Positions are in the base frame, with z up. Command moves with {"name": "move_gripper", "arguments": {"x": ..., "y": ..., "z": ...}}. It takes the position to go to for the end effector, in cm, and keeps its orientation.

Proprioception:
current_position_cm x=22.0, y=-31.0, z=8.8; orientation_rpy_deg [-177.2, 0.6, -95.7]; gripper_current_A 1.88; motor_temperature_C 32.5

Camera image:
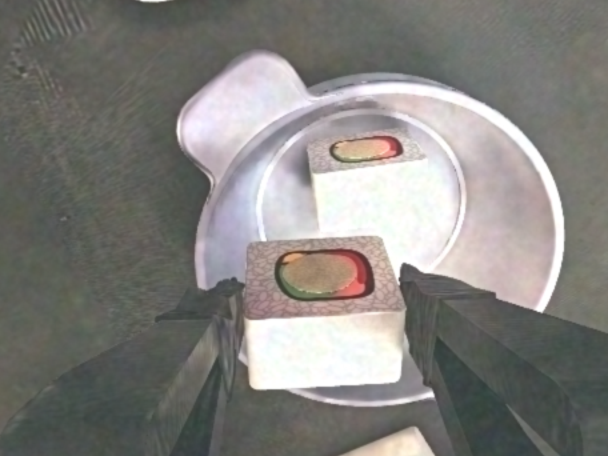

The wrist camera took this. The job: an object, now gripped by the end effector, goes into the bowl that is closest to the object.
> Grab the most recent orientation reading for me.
[-177.2, 0.6, -95.7]
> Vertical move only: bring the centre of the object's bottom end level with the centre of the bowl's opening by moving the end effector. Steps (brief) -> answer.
Now at x=22.0, y=-31.0, z=8.8
Move by x=0.0, y=0.0, z=-0.2
x: 22.0 + 0.0 = 22.0
y: -31.0 + 0.0 = -31.0
z: 8.8 - 0.2 = 8.6
So: {"name": "move_gripper", "arguments": {"x": 22.0, "y": -31.0, "z": 8.6}}
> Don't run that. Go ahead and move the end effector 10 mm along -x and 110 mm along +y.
{"name": "move_gripper", "arguments": {"x": 21.0, "y": -20.0, "z": 8.8}}
